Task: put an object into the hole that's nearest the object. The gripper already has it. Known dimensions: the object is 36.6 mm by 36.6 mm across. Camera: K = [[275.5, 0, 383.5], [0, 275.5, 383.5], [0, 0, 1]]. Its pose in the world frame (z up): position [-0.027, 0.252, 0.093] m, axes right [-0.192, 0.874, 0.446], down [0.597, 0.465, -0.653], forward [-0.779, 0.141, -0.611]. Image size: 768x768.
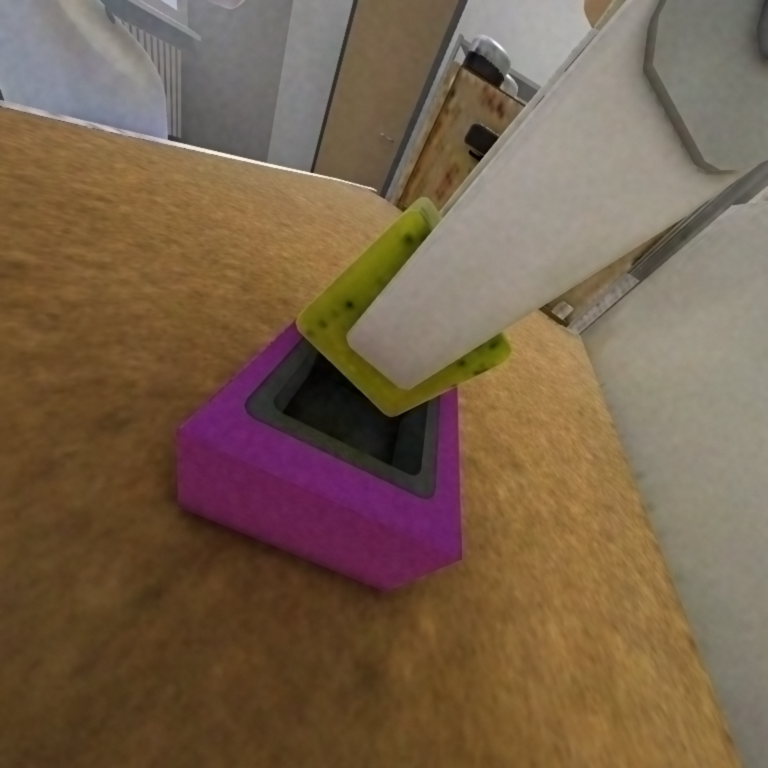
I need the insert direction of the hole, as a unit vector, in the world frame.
[0.00, 0.00, -1.00]
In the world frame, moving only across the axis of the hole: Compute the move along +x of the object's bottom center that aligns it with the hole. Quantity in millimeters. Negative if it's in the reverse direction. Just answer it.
8.9
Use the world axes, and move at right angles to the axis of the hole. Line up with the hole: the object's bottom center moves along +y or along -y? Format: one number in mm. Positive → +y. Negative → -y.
8.6
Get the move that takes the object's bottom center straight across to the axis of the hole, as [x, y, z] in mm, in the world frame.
[8.9, 8.6, 0.0]
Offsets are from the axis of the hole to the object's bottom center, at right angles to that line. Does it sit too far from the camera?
Yes.
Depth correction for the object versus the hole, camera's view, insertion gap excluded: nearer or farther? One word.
nearer
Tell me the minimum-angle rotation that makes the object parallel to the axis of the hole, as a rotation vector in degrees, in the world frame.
[22, 1, 0]
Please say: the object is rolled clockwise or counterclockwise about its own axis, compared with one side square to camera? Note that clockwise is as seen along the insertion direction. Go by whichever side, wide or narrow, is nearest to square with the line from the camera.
Counterclockwise
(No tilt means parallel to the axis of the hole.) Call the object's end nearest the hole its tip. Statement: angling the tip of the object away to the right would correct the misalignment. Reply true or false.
true
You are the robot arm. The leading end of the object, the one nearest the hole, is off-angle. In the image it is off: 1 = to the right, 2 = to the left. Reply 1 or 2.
2
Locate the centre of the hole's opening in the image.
[367, 391]
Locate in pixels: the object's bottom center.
[360, 344]
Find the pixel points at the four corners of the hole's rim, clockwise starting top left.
[329, 327], [430, 383], [420, 479], [267, 405]
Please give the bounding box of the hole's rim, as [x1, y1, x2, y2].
[267, 327, 430, 479]
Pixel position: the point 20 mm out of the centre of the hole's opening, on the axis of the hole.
[399, 342]
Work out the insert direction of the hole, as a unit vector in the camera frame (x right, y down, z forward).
[-0.45, 0.65, 0.61]
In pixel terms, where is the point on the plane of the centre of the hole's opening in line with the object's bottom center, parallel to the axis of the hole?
[350, 362]
